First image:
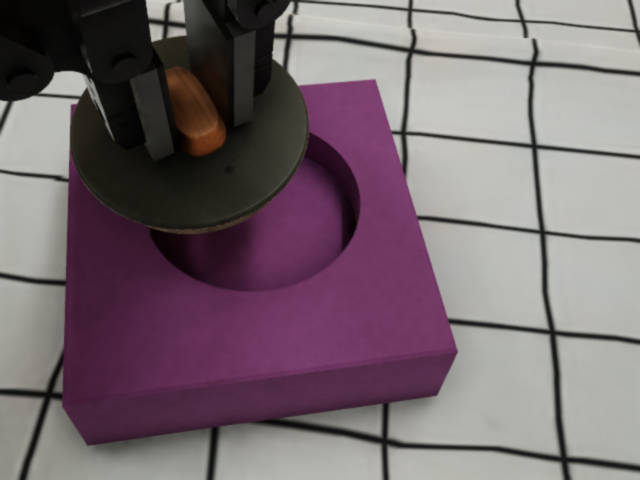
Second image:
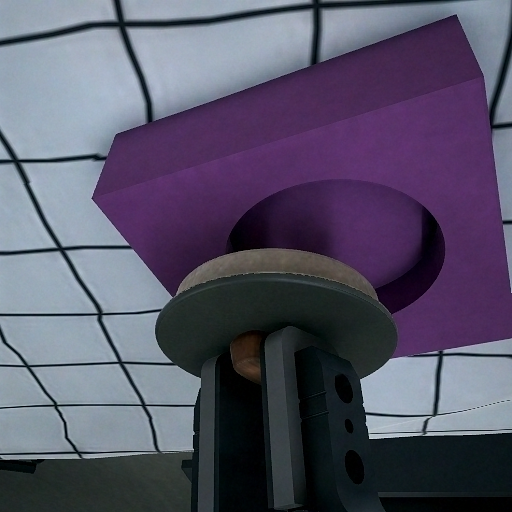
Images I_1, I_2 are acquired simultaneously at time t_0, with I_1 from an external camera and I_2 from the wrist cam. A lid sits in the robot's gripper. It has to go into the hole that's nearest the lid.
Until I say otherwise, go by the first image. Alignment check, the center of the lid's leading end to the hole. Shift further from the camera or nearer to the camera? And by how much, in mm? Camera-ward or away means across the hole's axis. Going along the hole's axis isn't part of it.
nearer, 6 mm

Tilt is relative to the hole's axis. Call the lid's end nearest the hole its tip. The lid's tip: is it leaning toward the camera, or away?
away

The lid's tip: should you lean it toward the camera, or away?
toward

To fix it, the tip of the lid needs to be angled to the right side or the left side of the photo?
It needs to be angled to the left side.

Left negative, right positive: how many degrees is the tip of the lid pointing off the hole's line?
2°
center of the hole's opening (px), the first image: [253, 198]
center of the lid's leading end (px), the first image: [195, 149]
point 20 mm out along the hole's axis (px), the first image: [251, 151]
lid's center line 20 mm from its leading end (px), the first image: [185, 102]
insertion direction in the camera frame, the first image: [-0.05, 0.56, 0.83]
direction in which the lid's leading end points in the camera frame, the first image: [-0.03, 0.47, 0.88]
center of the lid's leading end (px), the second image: [276, 306]
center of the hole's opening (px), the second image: [332, 263]
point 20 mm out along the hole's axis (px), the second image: [336, 321]
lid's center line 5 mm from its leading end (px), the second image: [275, 323]
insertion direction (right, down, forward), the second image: [0.05, -0.73, 0.68]
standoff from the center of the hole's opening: 16 mm
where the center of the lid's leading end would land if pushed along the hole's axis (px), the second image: [277, 261]
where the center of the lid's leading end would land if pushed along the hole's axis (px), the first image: [201, 186]
